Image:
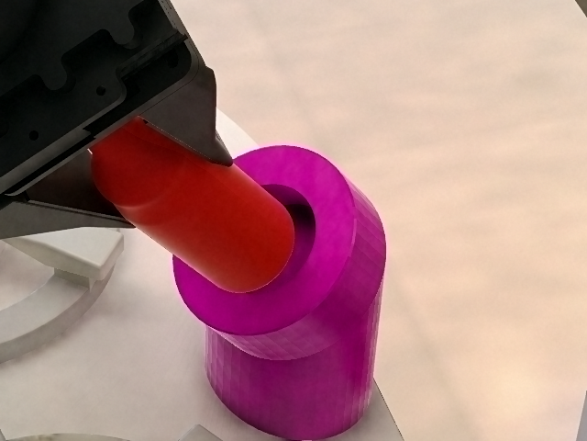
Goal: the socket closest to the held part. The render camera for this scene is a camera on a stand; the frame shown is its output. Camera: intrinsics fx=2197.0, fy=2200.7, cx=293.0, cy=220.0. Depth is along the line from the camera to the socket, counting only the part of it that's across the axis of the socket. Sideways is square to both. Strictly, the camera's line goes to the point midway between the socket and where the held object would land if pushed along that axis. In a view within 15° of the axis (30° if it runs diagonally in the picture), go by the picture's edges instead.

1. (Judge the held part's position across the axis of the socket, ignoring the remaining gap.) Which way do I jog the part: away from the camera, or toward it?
away
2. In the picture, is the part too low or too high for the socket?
It's too low in the picture.
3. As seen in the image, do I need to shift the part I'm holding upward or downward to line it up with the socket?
upward
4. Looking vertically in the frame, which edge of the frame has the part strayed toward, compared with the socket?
The bottom edge
